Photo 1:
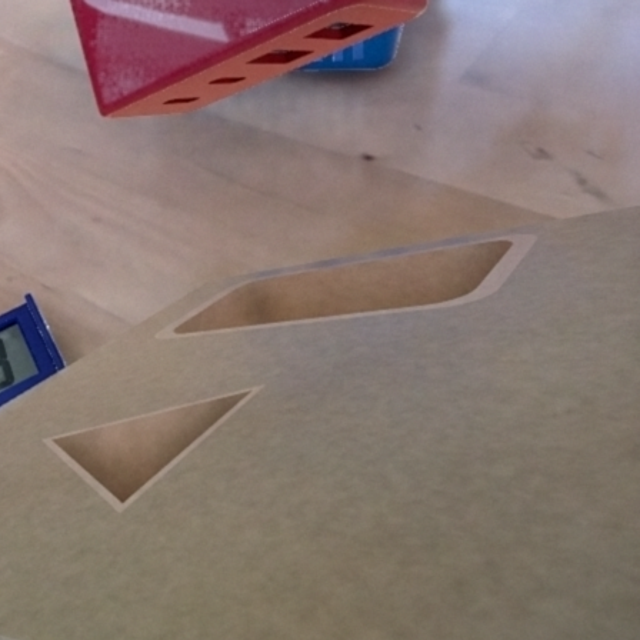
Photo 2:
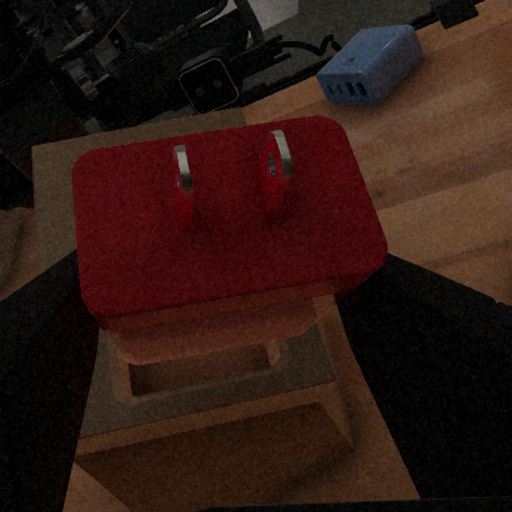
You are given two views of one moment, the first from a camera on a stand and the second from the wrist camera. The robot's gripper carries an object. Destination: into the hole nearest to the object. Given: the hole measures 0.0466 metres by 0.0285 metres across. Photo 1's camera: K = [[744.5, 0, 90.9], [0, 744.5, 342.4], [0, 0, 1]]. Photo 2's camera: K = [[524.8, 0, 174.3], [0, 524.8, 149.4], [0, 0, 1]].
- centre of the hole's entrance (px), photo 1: (331, 289)
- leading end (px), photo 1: (253, 69)
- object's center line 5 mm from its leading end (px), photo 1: (245, 36)
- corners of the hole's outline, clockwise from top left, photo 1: (162, 336), (245, 281), (520, 236), (466, 300)
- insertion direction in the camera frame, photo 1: [0.31, 0.93, 0.21]
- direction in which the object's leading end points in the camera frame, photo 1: [0.26, 0.96, 0.10]
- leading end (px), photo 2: (207, 293)
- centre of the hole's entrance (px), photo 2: (194, 331)
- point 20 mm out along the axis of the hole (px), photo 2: (191, 310)
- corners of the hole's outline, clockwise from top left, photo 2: (111, 301), (256, 271), (283, 364), (123, 399)
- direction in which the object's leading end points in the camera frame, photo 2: [0.01, 0.48, 0.88]
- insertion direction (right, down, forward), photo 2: [0.06, 0.57, 0.82]
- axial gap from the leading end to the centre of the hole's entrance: 35.0 mm
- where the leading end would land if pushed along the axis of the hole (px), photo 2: (208, 334)
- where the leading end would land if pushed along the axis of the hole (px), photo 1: (312, 289)

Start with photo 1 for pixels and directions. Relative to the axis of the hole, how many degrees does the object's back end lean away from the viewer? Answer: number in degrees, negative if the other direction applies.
7

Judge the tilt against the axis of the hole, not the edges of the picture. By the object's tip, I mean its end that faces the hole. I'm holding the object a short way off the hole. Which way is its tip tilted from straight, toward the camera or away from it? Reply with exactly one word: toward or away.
toward

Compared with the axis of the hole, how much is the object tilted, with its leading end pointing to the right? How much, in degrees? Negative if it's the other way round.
-2

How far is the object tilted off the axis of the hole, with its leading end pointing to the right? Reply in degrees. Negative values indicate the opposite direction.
-2

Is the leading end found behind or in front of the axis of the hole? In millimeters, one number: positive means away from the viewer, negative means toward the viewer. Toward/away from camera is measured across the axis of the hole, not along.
3.3

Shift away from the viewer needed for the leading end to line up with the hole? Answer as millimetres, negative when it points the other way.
-3.3

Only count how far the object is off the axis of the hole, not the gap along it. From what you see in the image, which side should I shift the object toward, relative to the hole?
The right

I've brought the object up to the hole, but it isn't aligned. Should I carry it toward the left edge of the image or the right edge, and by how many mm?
The right edge, 2.8 mm

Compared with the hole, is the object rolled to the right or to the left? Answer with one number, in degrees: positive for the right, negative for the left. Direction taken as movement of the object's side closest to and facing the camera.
-1

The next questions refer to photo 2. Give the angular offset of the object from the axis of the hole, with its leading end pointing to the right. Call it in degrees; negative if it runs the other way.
-3

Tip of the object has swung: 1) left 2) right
1
